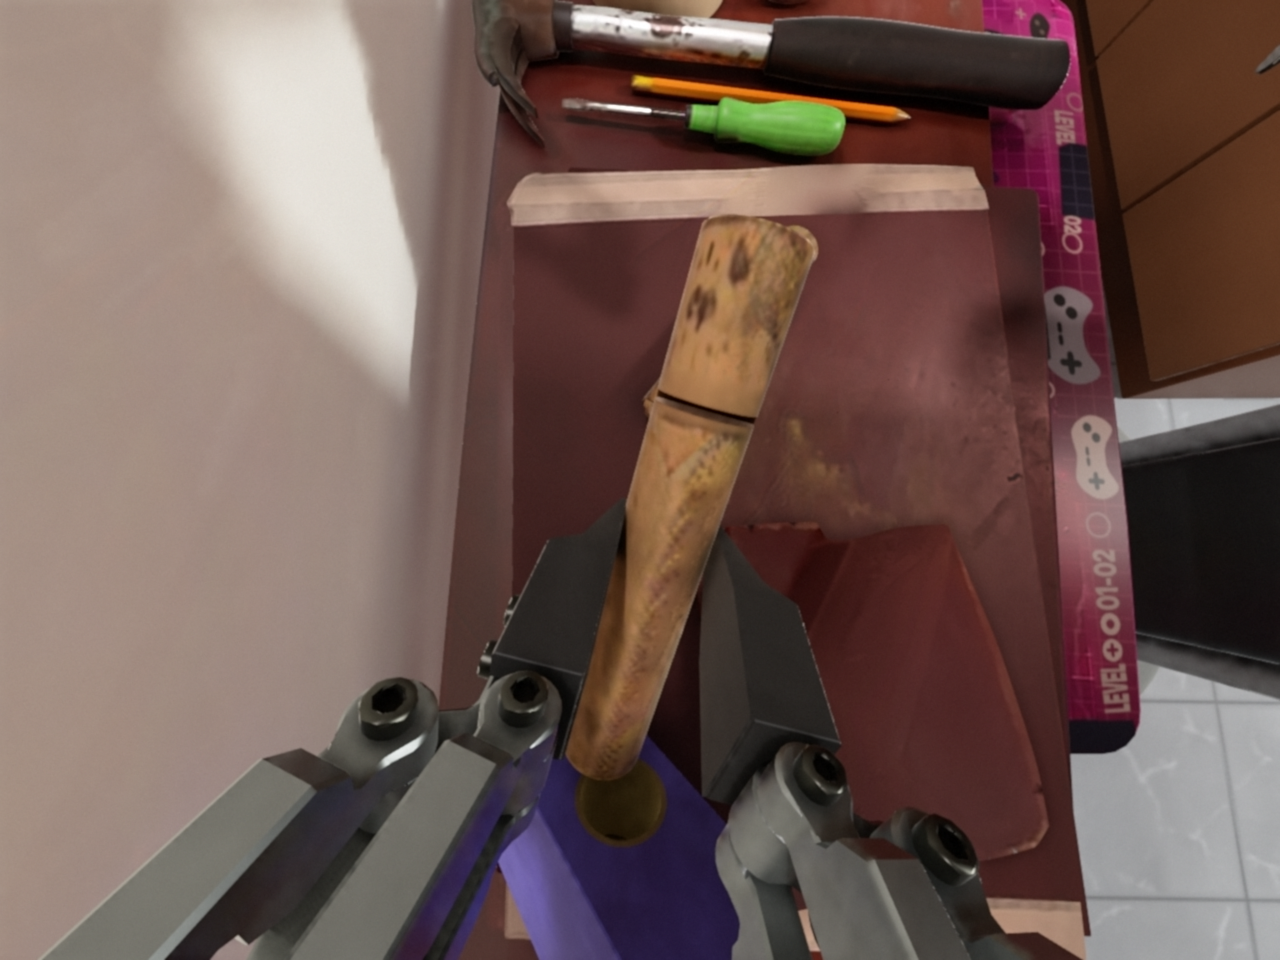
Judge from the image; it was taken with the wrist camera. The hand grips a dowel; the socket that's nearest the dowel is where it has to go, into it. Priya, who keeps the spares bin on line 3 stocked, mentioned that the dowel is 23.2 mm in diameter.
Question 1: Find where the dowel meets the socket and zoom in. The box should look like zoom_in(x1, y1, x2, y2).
zoom_in(430, 470, 870, 910)
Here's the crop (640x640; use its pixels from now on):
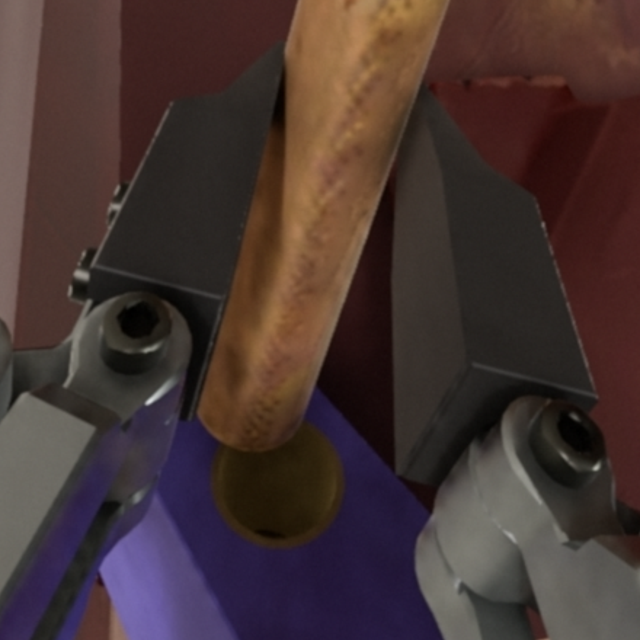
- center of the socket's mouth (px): (277, 473)
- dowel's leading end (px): (248, 397)
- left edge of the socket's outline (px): (219, 466)
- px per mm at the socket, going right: 4.7
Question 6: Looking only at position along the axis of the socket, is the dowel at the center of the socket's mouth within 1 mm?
no
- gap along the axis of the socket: 18.0 mm
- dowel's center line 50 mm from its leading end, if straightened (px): (272, 187)
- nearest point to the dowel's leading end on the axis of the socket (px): (286, 408)
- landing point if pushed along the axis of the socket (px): (241, 462)
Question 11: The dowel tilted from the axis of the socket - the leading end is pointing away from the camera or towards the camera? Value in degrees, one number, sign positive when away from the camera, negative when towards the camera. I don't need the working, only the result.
+1
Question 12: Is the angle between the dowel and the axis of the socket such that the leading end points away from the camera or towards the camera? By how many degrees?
away, 1°
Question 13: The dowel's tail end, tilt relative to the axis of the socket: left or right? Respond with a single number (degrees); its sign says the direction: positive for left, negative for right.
-8
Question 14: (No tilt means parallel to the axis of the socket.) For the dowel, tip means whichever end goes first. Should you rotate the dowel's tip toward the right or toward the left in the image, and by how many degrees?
Toward the right, 8°
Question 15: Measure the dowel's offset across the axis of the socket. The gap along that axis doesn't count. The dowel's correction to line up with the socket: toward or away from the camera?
Toward
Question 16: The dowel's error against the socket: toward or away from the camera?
Away
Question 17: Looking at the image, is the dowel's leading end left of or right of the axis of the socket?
left
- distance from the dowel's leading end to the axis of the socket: 8.1 mm
